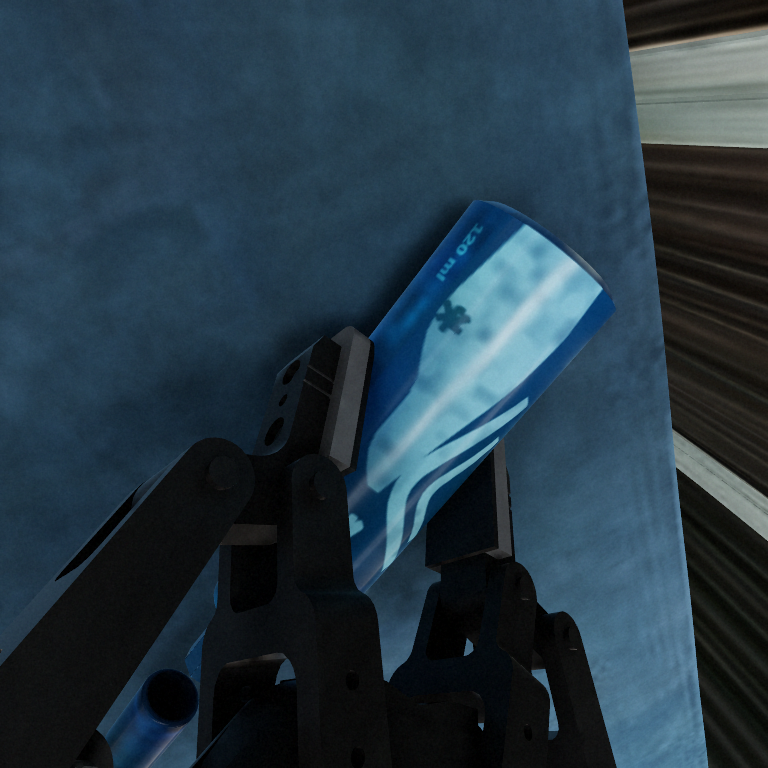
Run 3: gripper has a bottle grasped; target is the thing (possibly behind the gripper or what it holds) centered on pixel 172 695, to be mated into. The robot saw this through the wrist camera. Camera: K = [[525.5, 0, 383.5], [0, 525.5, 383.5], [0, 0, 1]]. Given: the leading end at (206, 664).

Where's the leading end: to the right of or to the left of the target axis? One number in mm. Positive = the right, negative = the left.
2.2
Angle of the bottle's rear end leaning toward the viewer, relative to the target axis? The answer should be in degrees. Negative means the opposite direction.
0
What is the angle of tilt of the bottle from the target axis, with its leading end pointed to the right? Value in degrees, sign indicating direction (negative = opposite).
-1
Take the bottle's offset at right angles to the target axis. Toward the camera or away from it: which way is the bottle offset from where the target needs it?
Away
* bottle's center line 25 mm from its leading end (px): (253, 606)
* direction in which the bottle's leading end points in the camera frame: [-0.61, 0.77, 0.20]
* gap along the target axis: 14.0 mm
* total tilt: 1 degree
